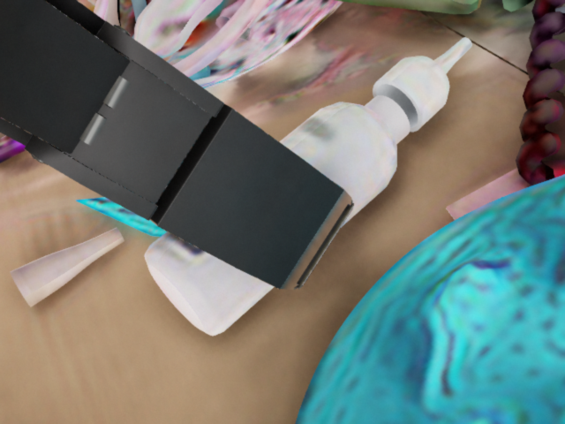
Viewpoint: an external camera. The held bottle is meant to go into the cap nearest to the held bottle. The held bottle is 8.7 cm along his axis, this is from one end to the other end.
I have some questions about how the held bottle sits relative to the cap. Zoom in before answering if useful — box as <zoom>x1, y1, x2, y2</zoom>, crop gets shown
<zoom>280, 60, 420, 200</zoom>
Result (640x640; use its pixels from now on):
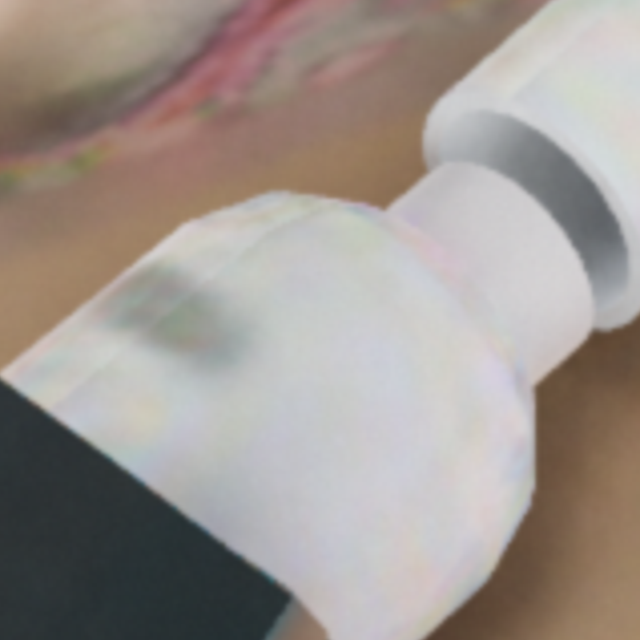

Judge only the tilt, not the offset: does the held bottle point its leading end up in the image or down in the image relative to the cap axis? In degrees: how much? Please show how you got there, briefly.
Leading end at [506, 258]
20 mm back along its center line: [303, 430]
If it were straight, that would be at [308, 440]
The difference has a component of 10.3 px up in the image
At about 15.18 px/mm, that's 10.3 / 15.18 = 0.7 mm
Its tail end leans asin(0.7 / 20) = 2° that way, so its leading end points down in the image
=> Down, 2°

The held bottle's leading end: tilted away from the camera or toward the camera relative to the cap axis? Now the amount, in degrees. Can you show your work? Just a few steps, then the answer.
If it were straight, the held bottle would be seen about 60° from end-on
It's seen about 59° from end-on
Its tail end leans 60 - 59 = 1° toward the camera, so its leading end points away from the camera
=> Away, 1°

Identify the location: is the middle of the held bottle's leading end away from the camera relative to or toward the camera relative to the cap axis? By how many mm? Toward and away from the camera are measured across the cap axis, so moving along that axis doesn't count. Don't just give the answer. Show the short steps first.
Leading end at [506, 258], cap at [533, 212]
Gap along the axis ≈ 3.1 mm
Pushed straight in, it lands at [536, 230]
Its miss has a component of 9.6 px away from the camera
Scale that way ≈ 7.59 px/mm
Offset = 9.6 / 7.59 = 1.3 mm
=> Away, 1.3 mm
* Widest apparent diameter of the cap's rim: 245 px
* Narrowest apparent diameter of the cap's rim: 126 px
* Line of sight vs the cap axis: 60°
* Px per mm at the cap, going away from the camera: 7.6
